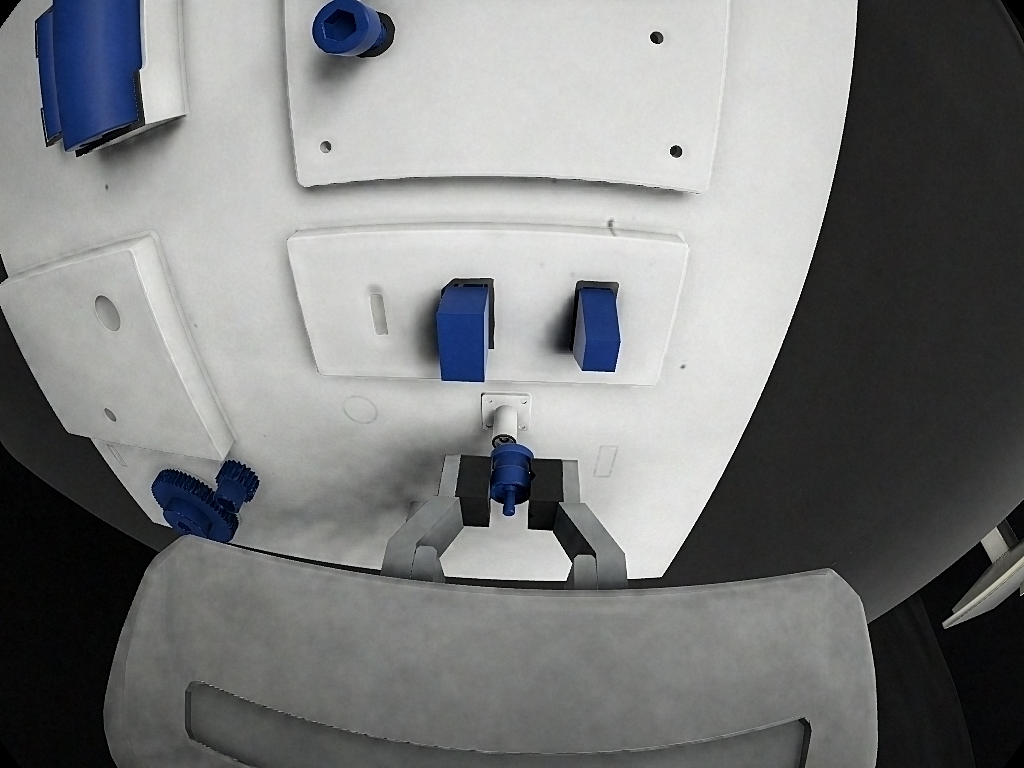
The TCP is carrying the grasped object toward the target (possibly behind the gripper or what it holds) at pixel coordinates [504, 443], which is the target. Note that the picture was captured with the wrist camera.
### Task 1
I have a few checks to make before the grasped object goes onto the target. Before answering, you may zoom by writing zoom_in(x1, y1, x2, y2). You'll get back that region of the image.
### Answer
zoom_in(430, 410, 570, 550)
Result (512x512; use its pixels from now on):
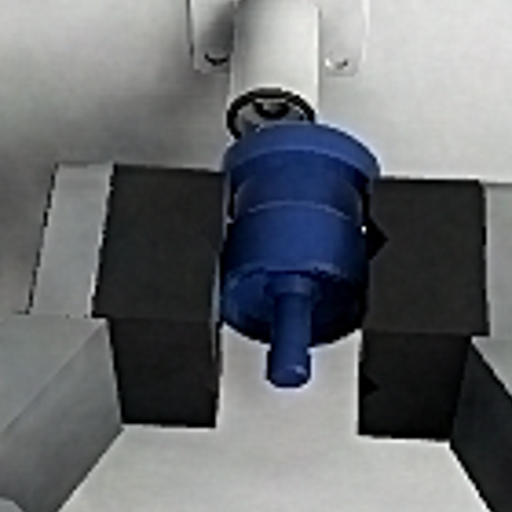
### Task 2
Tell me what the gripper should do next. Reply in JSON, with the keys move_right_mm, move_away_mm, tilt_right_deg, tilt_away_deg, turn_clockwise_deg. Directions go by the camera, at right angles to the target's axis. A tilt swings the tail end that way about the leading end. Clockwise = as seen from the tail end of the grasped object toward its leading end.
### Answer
{"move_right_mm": -2.9, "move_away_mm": 0.2, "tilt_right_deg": 1, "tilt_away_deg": -3, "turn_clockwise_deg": 0}
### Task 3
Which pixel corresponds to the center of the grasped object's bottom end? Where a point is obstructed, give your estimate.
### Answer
[300, 171]
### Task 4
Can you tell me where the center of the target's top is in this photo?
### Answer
[271, 124]
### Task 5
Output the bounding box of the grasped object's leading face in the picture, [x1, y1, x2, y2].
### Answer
[219, 118, 381, 220]
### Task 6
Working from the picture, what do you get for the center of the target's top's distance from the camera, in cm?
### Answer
14.7 cm
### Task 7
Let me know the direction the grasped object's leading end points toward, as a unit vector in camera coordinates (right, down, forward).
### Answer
[0.05, -0.66, 0.75]
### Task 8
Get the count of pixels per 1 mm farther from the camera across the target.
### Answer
7.4
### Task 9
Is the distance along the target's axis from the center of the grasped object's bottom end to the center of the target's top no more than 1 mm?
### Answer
no
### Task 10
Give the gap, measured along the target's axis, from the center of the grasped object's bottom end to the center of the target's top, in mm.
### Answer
5.9 mm
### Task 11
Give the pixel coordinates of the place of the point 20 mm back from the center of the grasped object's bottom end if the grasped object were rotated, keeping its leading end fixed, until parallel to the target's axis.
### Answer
[293, 350]
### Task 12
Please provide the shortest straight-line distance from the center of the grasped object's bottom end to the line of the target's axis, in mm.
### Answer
2.9 mm
